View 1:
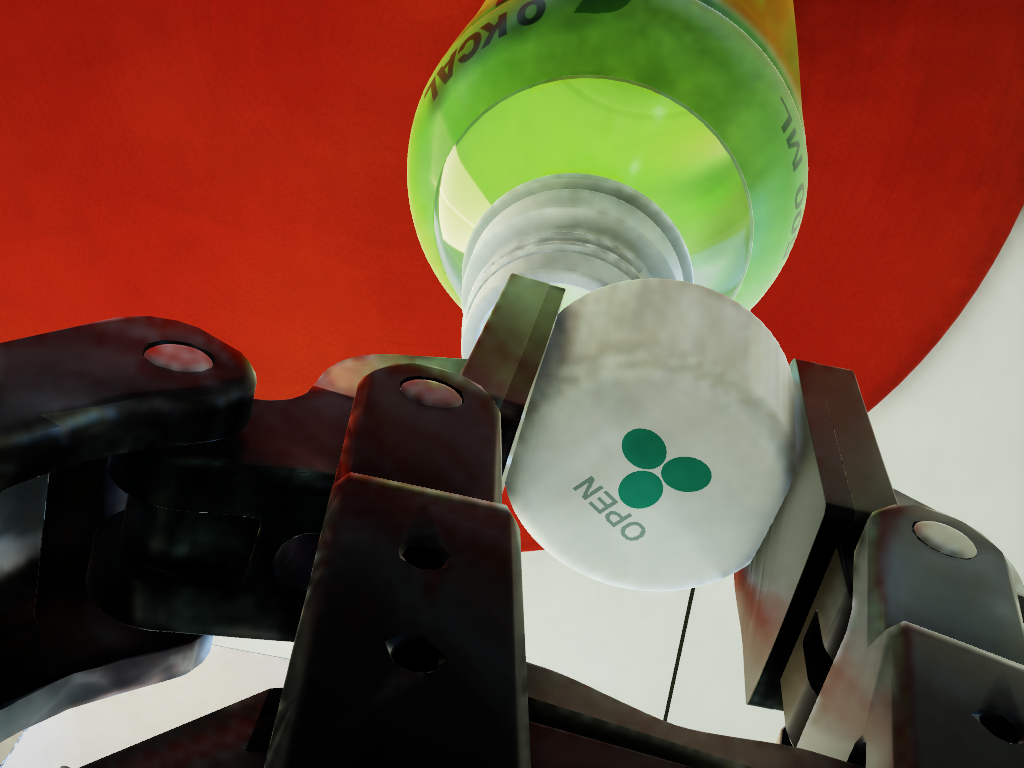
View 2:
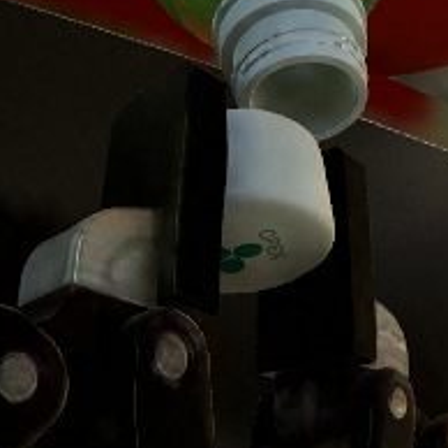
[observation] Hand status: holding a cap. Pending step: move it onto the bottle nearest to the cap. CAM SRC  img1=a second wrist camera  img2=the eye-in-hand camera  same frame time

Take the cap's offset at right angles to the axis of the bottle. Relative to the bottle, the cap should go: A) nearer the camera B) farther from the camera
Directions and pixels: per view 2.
B
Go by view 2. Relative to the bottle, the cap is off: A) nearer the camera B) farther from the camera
A
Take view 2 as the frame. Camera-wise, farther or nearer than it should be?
Nearer
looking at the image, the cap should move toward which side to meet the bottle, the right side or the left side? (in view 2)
the right side
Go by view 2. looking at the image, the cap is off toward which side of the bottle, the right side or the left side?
the left side
